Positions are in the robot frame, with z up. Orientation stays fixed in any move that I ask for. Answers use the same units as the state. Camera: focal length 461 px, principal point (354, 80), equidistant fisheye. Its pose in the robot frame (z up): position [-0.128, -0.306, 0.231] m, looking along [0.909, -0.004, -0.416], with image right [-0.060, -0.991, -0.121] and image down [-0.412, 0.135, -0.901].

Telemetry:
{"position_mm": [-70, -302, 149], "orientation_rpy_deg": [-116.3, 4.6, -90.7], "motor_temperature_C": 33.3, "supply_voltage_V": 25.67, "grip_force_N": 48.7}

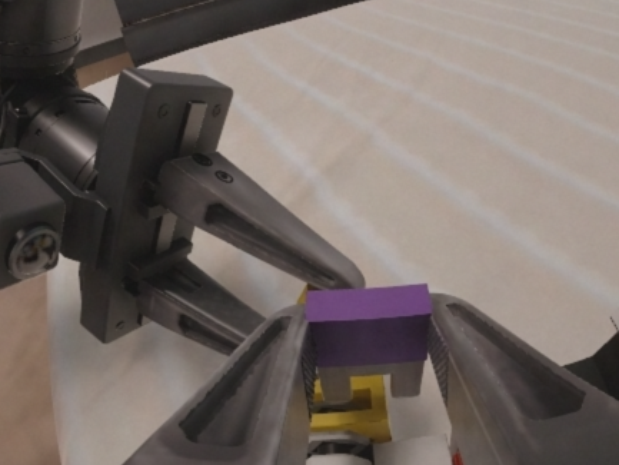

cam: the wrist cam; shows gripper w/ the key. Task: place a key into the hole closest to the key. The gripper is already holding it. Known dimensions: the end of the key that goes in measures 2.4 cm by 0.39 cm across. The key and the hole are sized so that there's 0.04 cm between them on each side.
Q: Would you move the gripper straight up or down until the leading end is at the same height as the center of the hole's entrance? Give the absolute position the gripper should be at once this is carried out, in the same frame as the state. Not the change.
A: [-70, -302, 146]
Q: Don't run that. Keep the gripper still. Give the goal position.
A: [-70, -302, 149]
